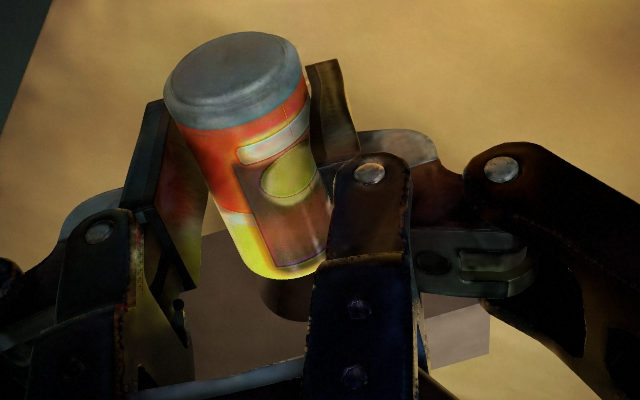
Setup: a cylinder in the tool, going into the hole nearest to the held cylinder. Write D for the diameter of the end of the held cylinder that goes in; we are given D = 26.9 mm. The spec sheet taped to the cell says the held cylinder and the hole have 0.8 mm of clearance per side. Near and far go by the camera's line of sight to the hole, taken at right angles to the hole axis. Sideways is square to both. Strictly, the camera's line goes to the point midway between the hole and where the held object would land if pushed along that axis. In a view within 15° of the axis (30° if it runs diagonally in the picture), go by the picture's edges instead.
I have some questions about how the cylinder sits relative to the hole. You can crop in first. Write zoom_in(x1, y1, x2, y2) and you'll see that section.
zoom_in(30, 0, 410, 380)
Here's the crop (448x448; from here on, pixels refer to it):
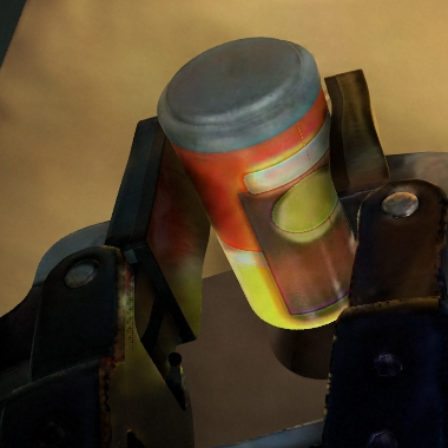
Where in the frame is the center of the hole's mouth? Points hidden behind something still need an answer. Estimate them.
[328, 320]
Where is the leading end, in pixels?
[311, 279]
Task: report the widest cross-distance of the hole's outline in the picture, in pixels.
128
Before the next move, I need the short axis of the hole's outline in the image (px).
110
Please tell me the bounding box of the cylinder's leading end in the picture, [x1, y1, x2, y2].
[249, 233, 375, 331]
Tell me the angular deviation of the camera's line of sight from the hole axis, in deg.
30
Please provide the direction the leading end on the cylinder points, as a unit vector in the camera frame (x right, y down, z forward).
[0.23, 0.69, 0.69]
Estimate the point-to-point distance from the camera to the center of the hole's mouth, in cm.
17.6 cm
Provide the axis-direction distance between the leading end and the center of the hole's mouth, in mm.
17.3
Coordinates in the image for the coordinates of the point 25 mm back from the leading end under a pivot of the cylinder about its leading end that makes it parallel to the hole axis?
[279, 210]
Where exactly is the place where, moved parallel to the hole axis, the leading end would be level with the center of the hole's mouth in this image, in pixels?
[329, 318]
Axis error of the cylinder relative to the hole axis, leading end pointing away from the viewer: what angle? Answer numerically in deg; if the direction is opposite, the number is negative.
-11
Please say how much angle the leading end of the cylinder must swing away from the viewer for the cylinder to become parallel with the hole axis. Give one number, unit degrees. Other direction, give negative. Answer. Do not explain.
11
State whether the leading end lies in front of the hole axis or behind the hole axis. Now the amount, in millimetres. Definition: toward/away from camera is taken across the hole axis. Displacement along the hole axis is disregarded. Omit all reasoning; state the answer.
0.4 mm behind
